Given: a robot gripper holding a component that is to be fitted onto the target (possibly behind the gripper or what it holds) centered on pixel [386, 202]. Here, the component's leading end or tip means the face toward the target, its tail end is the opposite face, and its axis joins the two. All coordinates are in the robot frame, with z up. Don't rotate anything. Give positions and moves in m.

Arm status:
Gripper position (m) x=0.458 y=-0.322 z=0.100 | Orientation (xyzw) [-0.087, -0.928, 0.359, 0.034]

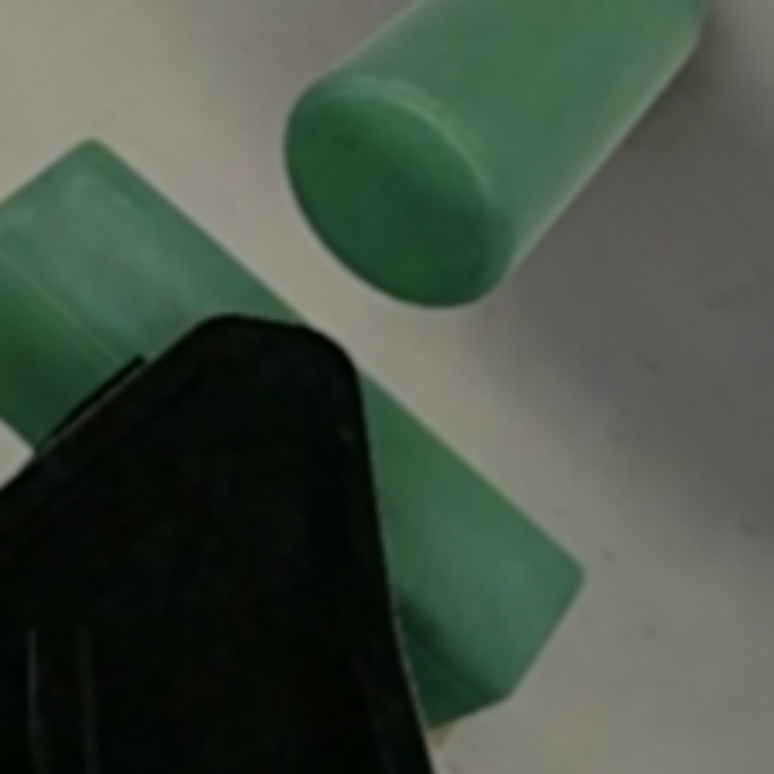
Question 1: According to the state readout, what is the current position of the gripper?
x=0.458 y=-0.322 z=0.100
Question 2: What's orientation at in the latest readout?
[-0.087, -0.928, 0.359, 0.034]
